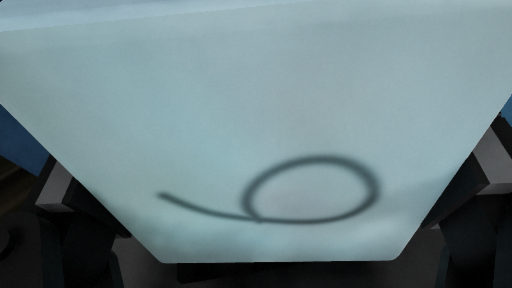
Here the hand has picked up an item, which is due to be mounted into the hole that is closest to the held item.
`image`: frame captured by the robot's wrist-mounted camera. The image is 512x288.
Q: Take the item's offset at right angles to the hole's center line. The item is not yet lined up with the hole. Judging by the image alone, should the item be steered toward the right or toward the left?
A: Toward the left
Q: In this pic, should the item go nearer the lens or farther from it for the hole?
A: Farther
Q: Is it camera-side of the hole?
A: Yes.
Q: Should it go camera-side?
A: No.
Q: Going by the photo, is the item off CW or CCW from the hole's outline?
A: It's off 7° CW.
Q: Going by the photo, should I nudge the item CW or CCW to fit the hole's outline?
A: Nudge it 7° CCW.
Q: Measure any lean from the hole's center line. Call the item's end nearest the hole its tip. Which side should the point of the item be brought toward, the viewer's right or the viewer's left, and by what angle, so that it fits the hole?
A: The viewer's right, 7°
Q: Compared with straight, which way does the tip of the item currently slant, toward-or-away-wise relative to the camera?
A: Toward the camera
